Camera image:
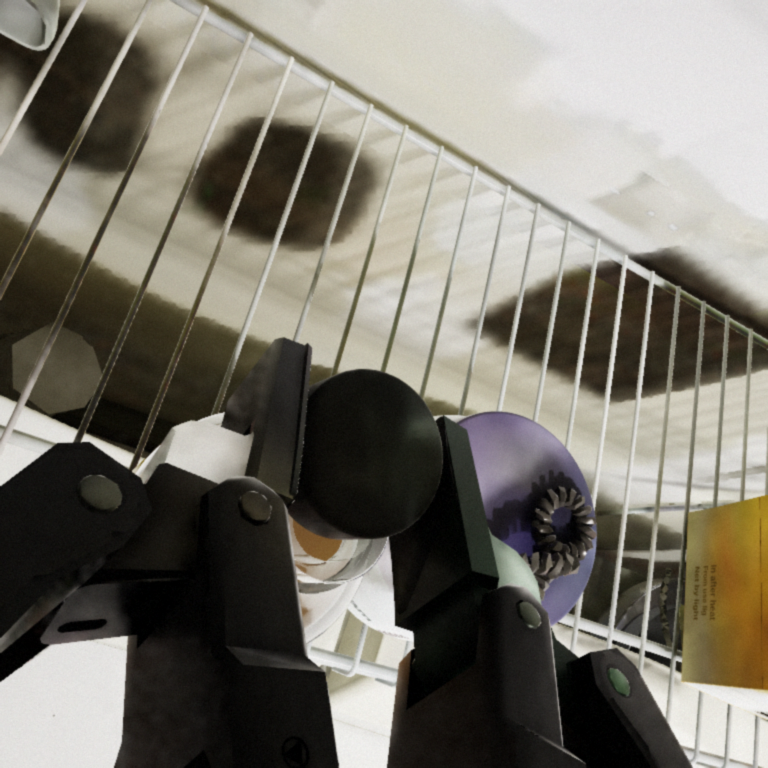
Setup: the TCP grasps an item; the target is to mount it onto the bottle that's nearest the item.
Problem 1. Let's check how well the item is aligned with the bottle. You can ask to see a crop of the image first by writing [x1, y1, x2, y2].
[170, 290, 540, 660]
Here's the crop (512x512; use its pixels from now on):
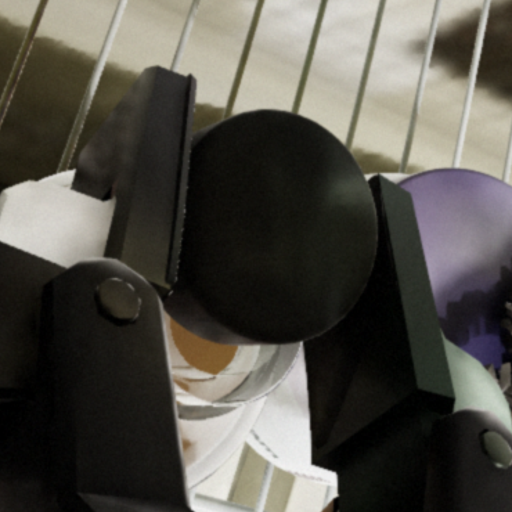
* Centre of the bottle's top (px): [233, 319]
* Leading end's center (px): [239, 232]
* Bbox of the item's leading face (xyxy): [134, 124, 332, 345]
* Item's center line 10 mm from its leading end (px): [274, 225]
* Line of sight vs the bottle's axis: 23.3 degrees
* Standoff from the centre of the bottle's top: 0.010 m
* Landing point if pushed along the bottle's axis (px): [212, 240]
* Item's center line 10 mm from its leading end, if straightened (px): [270, 223]
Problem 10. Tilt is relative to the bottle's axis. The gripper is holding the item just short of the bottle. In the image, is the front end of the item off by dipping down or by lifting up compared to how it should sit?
up
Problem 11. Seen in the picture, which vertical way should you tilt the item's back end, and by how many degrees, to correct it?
Up, 1.8°
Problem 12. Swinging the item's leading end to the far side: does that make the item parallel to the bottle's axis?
Yes
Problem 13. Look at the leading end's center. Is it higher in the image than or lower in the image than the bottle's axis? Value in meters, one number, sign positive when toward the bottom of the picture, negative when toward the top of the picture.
-0.012
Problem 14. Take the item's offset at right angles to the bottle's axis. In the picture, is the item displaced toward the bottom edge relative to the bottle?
No
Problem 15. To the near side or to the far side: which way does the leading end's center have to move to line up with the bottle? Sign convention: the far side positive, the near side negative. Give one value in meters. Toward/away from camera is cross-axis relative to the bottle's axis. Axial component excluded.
0.001
